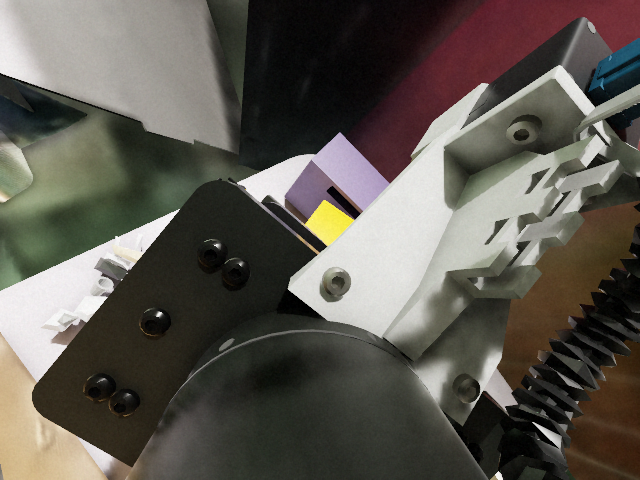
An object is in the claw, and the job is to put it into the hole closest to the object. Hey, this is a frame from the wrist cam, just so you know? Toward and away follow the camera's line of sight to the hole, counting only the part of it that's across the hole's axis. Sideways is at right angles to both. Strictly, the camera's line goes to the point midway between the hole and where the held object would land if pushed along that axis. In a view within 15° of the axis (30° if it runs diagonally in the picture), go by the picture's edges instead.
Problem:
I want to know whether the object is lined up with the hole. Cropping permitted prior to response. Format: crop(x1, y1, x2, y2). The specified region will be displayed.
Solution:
crop(300, 160, 400, 260)
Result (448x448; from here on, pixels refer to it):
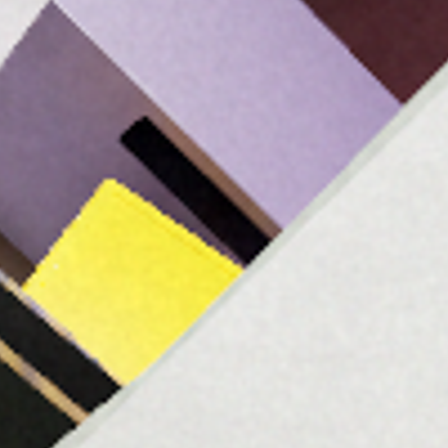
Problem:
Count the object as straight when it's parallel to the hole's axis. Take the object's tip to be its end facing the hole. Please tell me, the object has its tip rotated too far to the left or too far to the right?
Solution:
Too far to the left.
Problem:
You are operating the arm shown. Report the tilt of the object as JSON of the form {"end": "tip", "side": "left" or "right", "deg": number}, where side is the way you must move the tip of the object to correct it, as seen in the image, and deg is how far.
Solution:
{"end": "tip", "side": "right", "deg": 3}
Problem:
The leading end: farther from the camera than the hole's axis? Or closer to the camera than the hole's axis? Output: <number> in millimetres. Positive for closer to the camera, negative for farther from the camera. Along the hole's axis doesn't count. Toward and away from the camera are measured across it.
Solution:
0
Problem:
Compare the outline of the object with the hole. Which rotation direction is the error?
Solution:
Counterclockwise
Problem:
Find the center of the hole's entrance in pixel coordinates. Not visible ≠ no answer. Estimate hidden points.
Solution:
(224, 219)
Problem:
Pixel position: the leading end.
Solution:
(202, 247)
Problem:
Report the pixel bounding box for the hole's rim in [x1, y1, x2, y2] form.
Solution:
[116, 113, 333, 318]
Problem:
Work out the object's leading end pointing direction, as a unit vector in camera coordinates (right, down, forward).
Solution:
[0.50, -0.71, 0.50]
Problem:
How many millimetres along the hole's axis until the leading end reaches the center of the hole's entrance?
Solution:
7 mm
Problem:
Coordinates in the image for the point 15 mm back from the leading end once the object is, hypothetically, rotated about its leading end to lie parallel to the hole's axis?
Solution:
(156, 307)
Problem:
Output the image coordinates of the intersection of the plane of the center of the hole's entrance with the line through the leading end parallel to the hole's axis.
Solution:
(223, 220)
